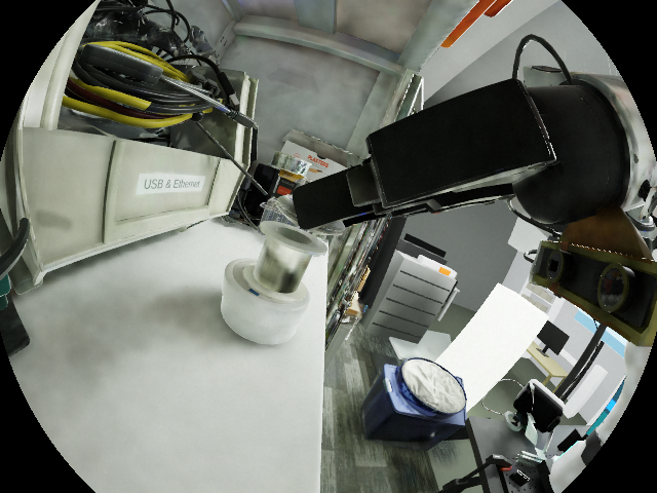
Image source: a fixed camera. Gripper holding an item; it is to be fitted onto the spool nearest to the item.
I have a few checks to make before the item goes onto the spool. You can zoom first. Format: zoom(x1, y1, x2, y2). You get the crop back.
zoom(220, 150, 370, 300)
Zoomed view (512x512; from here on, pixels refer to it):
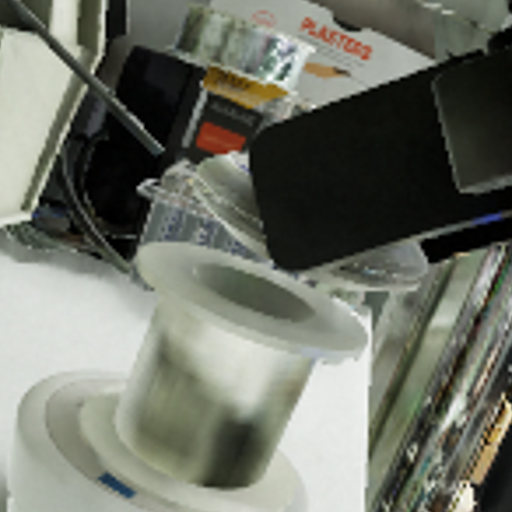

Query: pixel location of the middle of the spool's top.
(253, 290)

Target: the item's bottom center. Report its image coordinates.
(297, 253)

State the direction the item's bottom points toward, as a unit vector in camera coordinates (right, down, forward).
[-0.43, 0.86, 0.27]

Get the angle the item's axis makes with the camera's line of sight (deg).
77°

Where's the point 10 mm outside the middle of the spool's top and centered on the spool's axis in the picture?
(274, 236)

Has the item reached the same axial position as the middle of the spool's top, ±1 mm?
No

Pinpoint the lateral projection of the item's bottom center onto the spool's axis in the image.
(269, 248)

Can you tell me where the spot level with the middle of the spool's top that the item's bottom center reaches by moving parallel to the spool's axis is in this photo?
(281, 293)

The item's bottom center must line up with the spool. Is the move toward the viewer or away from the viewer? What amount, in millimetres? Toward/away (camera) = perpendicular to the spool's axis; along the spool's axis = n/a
Unclear from this view: somewhere between 11.0 mm toward and 0.0 mm. I'd look again from closer, or from another side.

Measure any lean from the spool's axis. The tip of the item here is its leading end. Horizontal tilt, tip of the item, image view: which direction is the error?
Left

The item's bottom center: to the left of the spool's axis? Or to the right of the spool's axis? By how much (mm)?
Right, 4.8 mm

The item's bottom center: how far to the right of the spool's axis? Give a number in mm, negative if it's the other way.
+4.8

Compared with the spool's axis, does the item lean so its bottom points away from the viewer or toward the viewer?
Away

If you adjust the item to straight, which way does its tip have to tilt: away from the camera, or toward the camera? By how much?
Toward the camera, 3 degrees
